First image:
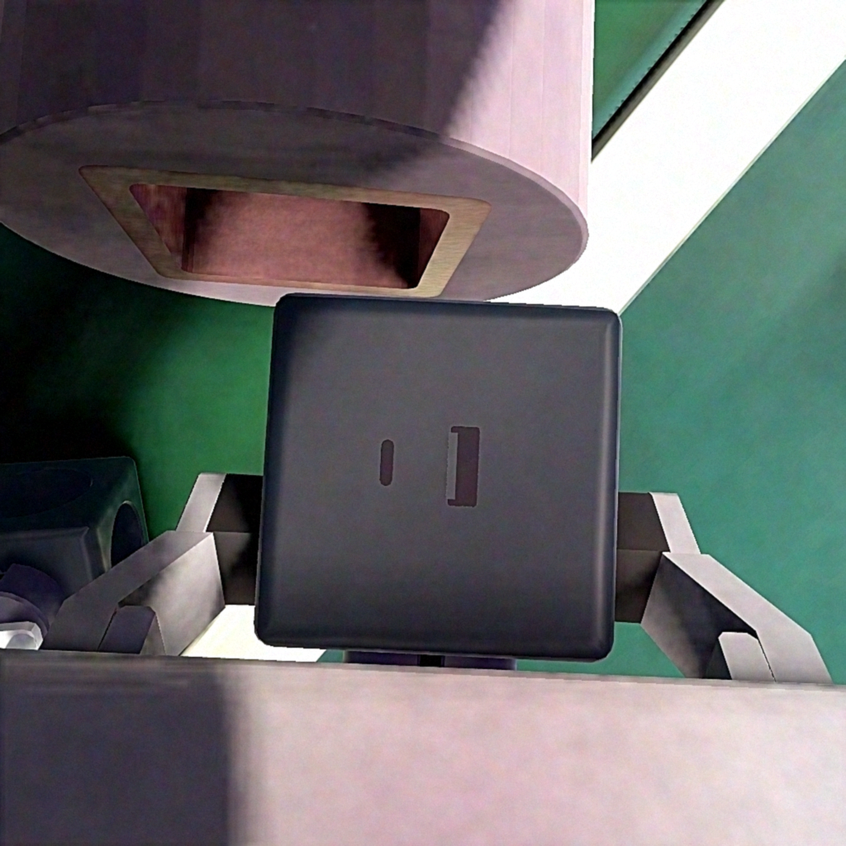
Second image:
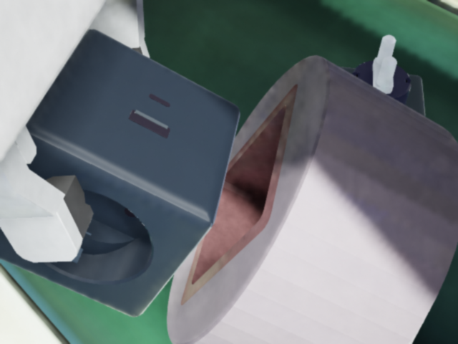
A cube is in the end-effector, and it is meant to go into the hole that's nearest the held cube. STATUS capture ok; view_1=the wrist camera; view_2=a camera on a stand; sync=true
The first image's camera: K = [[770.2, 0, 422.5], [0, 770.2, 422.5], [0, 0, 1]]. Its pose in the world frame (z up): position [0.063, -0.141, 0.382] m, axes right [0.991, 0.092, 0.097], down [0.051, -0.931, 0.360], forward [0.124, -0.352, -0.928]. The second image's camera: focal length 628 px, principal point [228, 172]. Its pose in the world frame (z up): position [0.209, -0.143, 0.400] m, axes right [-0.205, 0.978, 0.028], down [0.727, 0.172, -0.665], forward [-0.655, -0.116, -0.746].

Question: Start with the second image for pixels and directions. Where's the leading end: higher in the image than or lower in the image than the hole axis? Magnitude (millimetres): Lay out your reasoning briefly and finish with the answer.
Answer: Leading end at [193, 213], hole at [238, 195]
Gap along the axis ≈ 19.0 mm
Pushed straight in, it lands at [243, 238]
Its miss has a component of 36.1 px toward the bottom of the picture
Scale that way ≈ 2.76 px/mm
Offset = 36.1 / 2.76 = 13.1 mm
Answer: 13.1 mm lower
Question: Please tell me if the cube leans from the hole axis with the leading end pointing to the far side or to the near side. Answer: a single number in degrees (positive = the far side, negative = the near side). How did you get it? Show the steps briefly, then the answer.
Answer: If it were straight, the cube would be seen about 78° from end-on
It's seen about 79° from end-on
Its tail end leans 79 - 78 = 1° to the far side, so its leading end points to the near side
Answer: -1
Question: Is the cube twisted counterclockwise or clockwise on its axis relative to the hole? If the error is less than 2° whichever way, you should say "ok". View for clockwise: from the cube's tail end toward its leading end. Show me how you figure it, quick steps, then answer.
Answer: Across its leading end, its midline runs from [176, 277] to [208, 161]
Matched to the hole, that would run from [171, 282] to [212, 155]
So it's rolled about 8° counterclockwise
Answer: Counterclockwise
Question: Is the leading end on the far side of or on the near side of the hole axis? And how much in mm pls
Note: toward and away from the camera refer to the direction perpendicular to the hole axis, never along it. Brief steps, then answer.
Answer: The second image: leading end at [193, 213], hole at [238, 195]
The first image: leading end at [444, 327], hole at [298, 246]
Let g be the gap along the axis, d the offset away from the second image's camera, and s the offset downward in the second image
s ≈ 13.1 mm
In the second image it looks 10.5 mm out along the axis: 0.97 g + 0.25 d - 0.01 s = 10.5
In the first image it looks 29.3 mm across the axis (right is positive): -0.59 d + 0.81 s = 29.3
Solving: g = 19.1 mm, d = -31.7 mm
Answer: 31.7 mm to the near side
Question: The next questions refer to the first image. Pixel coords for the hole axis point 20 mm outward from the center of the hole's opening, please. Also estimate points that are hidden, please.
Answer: [292, 338]
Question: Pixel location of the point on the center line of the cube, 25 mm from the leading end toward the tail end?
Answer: [439, 454]
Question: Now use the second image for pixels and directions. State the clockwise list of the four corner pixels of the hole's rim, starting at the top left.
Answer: [288, 101], [262, 217], [190, 287], [221, 179]
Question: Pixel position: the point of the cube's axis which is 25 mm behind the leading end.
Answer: [125, 180]
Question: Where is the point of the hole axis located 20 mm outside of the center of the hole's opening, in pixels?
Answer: [193, 172]
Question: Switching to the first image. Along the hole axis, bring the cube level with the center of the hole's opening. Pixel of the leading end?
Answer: [448, 233]
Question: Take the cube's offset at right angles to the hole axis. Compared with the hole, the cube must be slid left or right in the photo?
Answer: Left
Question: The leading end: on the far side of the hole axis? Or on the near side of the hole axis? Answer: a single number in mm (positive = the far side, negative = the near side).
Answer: -14.9
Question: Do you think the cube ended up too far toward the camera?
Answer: Yes
